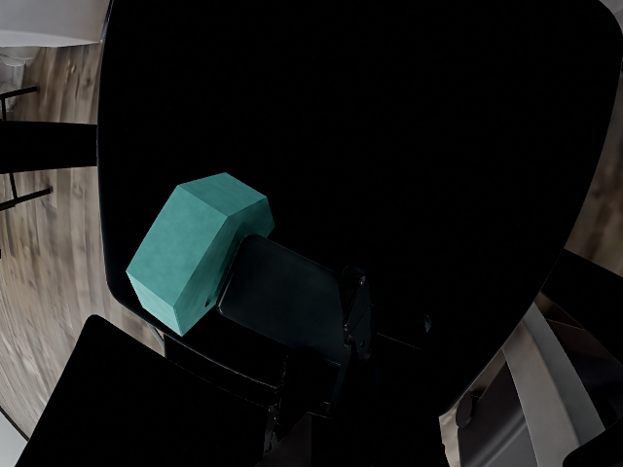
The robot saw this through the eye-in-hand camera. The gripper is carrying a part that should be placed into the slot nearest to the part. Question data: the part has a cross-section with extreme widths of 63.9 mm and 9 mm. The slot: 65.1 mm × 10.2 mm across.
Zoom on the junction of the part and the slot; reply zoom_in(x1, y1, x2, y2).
zoom_in(140, 150, 370, 380)
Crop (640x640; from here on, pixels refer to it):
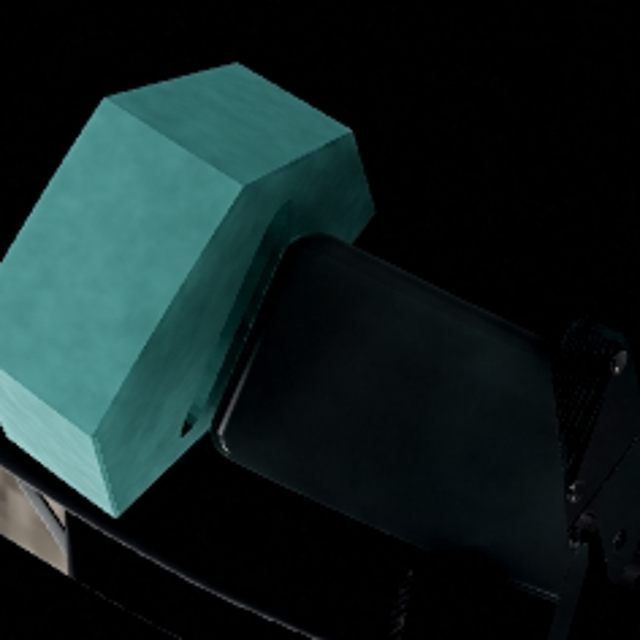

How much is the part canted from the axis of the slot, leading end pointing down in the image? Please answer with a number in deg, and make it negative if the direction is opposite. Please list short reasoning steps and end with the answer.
Leading end at (245, 340)
50 mm back along its center line: (449, 438)
If it were straight, that would be at (439, 462)
The difference has a component of 25.8 px up in the image
At about 4.52 px/mm, that's 25.8 / 4.52 = 5.7 mm
Its rear end leans asin(5.7 / 50) = 7° that way, so its leading end points down in the image
Final answer: +7

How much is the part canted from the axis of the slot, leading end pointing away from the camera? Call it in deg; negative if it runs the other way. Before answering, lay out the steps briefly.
If it were straight, the part would be seen about 78° from end-on
It's seen about 85° from end-on
Its rear end leans 85 - 78 = 7° away from the camera, so its leading end points toward the camera
Final answer: -7

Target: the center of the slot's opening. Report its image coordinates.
(230, 328)

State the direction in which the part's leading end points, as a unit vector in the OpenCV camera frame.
[-0.89, -0.44, -0.09]

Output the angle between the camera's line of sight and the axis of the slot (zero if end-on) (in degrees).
76°

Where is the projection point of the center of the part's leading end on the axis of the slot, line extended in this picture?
(240, 334)

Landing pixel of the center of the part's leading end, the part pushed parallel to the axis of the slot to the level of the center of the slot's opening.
(236, 334)
